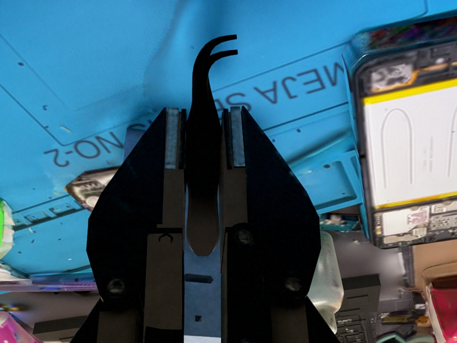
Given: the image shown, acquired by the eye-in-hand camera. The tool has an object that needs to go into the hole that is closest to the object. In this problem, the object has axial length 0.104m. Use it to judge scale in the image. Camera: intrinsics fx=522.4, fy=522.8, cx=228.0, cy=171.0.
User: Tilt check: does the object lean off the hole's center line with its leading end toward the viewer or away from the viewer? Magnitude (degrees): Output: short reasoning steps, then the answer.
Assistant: Leading end at (202, 253)
50 mm back along its center line: (203, 179)
If it were straight, that would be at (235, 174)
The difference has a component of 14.9 px toward the viewer
At about 2.34 px/mm, that's 14.9 / 2.34 = 6.4 mm
Its back end leans asin(6.4 / 50) = 7° that way, so its leading end points away from the viewer
=> Away, 7 deg
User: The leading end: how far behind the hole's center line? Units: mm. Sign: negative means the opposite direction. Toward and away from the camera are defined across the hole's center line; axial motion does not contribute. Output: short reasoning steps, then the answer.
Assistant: Leading end at (202, 253), hole at (198, 278)
Gap along the axis ≈ 24.0 mm
Pushed straight in, it lands at (190, 282)
Its miss has a component of 6.7 px toward the viewer
Scale that way ≈ 2.06 px/mm
Offset = 6.7 / 2.06 = 3.3 mm
=> -3.3
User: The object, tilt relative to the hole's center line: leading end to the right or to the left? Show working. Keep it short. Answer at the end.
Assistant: Leading end at (202, 253)
50 mm back along its center line: (203, 179)
If it were straight, that would be at (235, 174)
The difference has a component of 27.5 px to the left
At about 3.13 px/mm, that's 27.5 / 3.13 = 8.8 mm
Its back end leans asin(8.8 / 50) = 10° that way, so its leading end points to the right
=> Right
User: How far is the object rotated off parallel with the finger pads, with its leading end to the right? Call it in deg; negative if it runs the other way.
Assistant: 1
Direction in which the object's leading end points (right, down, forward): [-0.04, 0.60, 0.80]
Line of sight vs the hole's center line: 31 deg
